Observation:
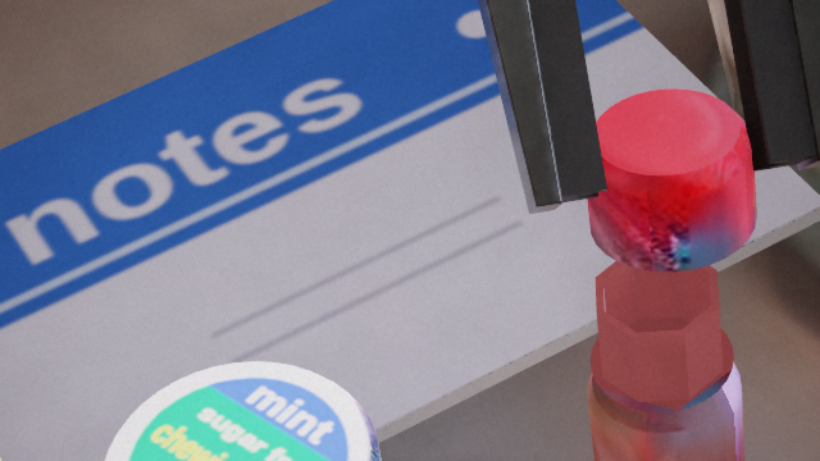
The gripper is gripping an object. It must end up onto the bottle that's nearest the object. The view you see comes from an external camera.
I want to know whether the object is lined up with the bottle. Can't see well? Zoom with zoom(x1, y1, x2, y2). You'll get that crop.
zoom(430, 71, 820, 461)
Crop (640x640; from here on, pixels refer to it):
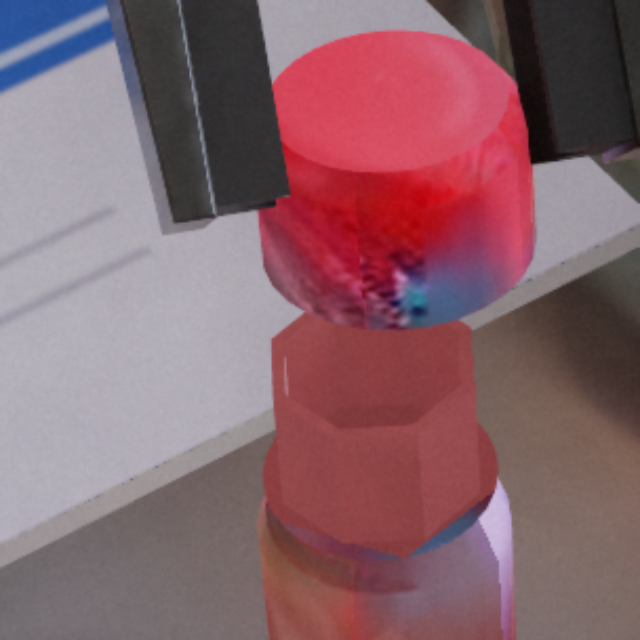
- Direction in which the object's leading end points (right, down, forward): [0.12, 0.78, 0.61]
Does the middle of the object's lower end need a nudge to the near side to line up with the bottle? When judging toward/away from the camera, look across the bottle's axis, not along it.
No
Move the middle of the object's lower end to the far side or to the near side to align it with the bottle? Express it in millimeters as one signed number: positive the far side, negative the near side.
3.4
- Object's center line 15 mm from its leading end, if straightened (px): [391, 145]
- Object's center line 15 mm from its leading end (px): [389, 133]
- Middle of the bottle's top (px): [372, 362]
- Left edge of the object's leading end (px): [261, 257]
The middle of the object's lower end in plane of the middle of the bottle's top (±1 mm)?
No
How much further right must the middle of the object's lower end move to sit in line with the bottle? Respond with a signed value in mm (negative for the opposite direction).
-3.7
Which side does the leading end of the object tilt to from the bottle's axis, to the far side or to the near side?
Near side
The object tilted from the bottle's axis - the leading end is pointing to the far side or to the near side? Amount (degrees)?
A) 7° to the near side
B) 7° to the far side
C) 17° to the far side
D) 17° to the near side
A
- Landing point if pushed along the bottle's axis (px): [407, 382]
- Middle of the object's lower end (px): [398, 247]
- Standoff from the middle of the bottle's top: 21.0 mm
